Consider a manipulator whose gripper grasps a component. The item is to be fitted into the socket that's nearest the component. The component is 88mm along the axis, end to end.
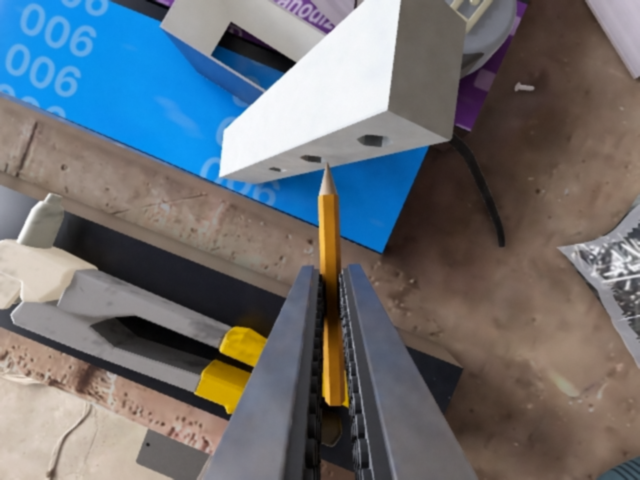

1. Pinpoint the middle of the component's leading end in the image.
[327, 162]
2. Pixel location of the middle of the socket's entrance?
[313, 159]
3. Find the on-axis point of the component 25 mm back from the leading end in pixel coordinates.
[329, 231]
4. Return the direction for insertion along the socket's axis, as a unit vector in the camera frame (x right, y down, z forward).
[0.11, -0.99, -0.03]
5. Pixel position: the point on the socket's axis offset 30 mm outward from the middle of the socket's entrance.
[304, 238]
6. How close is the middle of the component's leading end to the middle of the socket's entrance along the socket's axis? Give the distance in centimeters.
0.2 cm
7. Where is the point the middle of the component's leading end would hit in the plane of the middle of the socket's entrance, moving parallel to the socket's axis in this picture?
[327, 158]
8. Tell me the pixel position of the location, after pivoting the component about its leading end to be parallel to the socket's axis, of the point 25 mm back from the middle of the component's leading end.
[319, 230]
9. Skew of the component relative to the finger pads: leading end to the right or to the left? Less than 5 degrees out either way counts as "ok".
ok
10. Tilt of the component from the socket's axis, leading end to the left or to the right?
left
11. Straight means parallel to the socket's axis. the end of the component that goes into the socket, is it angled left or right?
left
